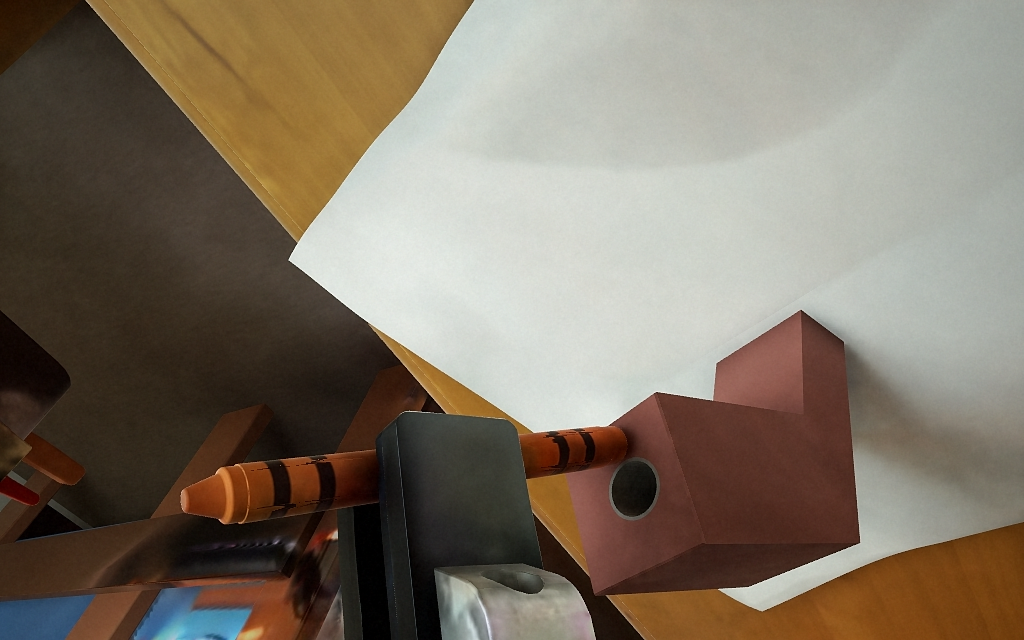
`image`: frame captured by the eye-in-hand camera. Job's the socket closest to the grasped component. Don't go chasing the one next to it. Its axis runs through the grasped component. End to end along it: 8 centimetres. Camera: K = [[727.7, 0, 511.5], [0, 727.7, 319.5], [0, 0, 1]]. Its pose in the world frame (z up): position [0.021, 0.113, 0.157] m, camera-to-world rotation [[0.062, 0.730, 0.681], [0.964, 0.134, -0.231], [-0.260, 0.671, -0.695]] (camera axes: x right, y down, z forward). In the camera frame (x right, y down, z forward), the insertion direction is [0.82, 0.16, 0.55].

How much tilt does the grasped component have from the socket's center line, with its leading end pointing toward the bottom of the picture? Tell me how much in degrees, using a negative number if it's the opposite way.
-9
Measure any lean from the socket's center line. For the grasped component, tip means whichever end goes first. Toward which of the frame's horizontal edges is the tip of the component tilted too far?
Toward the top edge
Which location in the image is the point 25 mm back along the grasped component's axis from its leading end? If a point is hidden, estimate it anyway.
(514, 458)
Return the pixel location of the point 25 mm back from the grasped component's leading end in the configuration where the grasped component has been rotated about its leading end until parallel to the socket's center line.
(509, 435)
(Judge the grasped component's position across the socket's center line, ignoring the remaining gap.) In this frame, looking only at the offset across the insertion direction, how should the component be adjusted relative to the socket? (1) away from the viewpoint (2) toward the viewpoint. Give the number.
2
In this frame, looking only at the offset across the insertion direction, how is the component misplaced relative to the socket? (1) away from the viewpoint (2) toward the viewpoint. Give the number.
1
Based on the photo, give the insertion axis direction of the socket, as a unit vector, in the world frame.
[0.54, 0.69, -0.48]
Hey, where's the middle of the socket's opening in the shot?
(633, 488)
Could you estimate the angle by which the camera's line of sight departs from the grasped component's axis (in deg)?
45
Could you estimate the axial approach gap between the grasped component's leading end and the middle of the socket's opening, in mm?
1.1
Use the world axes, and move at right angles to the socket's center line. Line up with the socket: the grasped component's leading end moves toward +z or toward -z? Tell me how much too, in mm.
8.3 mm +z
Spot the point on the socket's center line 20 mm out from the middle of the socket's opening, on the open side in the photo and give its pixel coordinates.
(551, 484)
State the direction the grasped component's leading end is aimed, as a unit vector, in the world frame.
[0.48, 0.61, -0.63]
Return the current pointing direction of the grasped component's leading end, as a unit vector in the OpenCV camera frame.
[0.78, 0.01, 0.62]
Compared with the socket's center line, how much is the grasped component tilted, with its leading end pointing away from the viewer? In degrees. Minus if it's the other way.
4
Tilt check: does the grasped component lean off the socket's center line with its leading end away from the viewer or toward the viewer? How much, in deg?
4° away
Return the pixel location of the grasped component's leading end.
(612, 445)
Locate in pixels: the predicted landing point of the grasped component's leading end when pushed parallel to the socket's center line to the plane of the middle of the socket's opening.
(616, 445)
